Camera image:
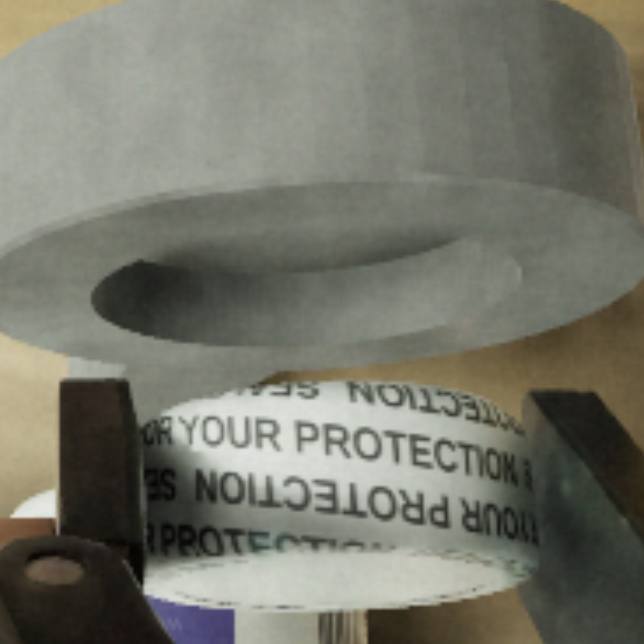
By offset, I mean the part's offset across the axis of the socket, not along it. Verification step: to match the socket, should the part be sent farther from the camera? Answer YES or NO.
YES
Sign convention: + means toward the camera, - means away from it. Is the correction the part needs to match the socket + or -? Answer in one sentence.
The correction is -.
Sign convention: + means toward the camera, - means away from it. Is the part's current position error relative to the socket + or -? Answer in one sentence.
The error is +.
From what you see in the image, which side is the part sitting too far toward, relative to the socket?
The right
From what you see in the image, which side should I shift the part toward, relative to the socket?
The left
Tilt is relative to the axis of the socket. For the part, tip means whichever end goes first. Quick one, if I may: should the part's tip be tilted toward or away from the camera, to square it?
Toward
